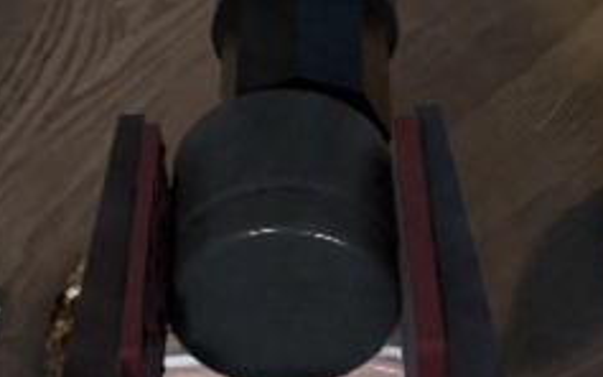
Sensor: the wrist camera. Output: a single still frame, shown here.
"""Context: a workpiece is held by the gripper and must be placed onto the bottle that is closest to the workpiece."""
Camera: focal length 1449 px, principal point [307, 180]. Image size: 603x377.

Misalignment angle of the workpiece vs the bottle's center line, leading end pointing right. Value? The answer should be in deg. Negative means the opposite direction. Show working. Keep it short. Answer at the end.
Leading end at [282, 178]
20 mm back along its center line: [283, 277]
If it were straight, that would be at [280, 289]
The difference has a component of 3.3 px right
At about 7.65 px/mm, that's 3.3 / 7.65 = 0.4 mm
Its back end leans asin(0.4 / 20) = 1° that way, so its leading end points left
=> -1
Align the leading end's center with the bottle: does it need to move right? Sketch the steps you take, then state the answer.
Leading end at [282, 178], bottle at [303, 142]
Gap along the axis ≈ 10.2 mm
Pushed straight on, it lands at [284, 127]
Its miss has a component of 19.9 px left
Scale that way ≈ 6.83 px/mm
Offset = 19.9 / 6.83 = 2.9 mm
=> Yes
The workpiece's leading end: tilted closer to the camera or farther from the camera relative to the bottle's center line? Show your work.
Leading end at [282, 178]
20 mm back along its center line: [283, 277]
If it were straight, that would be at [280, 289]
The difference has a component of 11.0 px closer to the camera
At about 4.86 px/mm, that's 11.0 / 4.86 = 2.3 mm
Its back end leans asin(2.3 / 20) = 7° that way, so its leading end points farther from the camera
=> Farther
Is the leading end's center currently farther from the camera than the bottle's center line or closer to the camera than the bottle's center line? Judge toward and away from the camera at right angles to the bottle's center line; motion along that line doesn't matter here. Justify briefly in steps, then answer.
Leading end at [282, 178], bottle at [303, 142]
Gap along the axis ≈ 10.2 mm
Pushed straight on, it lands at [284, 127]
Its miss has a component of 14.2 px closer to the camera
Scale that way ≈ 4.86 px/mm
Offset = 14.2 / 4.86 = 2.9 mm
=> Closer
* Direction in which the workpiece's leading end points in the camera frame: [-0.02, -0.64, 0.76]
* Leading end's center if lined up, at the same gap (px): [303, 193]
